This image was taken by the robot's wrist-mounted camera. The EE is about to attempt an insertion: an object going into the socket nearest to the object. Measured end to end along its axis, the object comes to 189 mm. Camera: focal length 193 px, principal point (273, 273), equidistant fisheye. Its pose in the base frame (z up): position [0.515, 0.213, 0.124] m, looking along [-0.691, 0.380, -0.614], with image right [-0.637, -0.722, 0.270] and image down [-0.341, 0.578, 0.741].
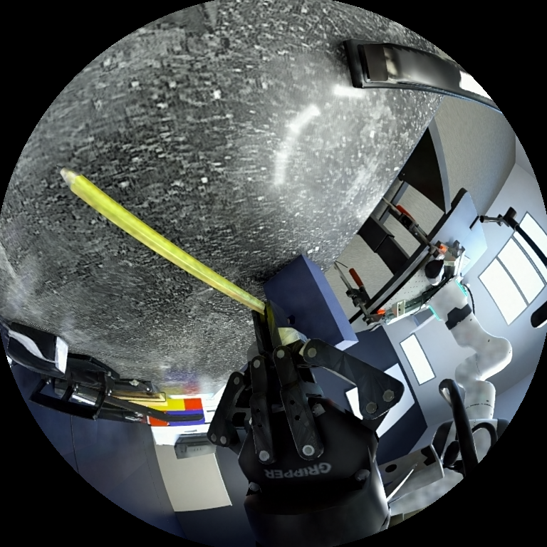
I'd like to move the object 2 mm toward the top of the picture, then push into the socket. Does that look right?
Not yet. Swing the object's rear end 8 degrees toward the bottom of the picture and 7 degrees away from the viewer, pivoting on its leading end. Then make that move, and guide it straight in.

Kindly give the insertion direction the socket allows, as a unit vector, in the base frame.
[-1.00, -0.03, 0.00]

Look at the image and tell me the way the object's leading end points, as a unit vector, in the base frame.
[-0.99, 0.16, 0.03]
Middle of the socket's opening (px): (290, 320)
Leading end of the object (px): (287, 321)
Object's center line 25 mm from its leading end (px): (272, 313)
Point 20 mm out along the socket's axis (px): (276, 316)
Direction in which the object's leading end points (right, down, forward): [0.52, 0.45, 0.72]
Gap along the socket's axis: 4 mm
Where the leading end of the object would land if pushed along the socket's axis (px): (289, 322)
